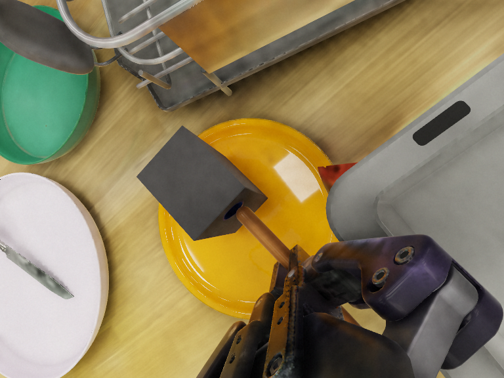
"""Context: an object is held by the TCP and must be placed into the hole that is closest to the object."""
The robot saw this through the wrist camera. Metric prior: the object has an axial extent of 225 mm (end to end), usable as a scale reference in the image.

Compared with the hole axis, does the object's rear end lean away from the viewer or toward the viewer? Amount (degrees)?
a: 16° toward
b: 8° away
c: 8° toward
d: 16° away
b
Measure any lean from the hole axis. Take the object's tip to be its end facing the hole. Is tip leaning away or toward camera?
toward
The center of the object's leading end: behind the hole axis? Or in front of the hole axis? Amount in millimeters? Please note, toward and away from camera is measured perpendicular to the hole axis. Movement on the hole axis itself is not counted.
Hard to tell from this view: probably between 8.0 mm in front and 5.0 mm behind. I'd look again from closer, or from another side.
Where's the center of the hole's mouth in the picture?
[233, 210]
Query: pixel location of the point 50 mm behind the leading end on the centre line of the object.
[294, 266]
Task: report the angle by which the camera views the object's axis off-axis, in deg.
85°
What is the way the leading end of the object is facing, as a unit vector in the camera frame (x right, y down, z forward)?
[-0.70, -0.71, 0.10]
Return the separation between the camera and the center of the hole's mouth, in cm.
17.6 cm
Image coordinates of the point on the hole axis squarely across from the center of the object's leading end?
[236, 213]
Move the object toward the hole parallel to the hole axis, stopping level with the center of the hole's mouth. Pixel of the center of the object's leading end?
[236, 205]
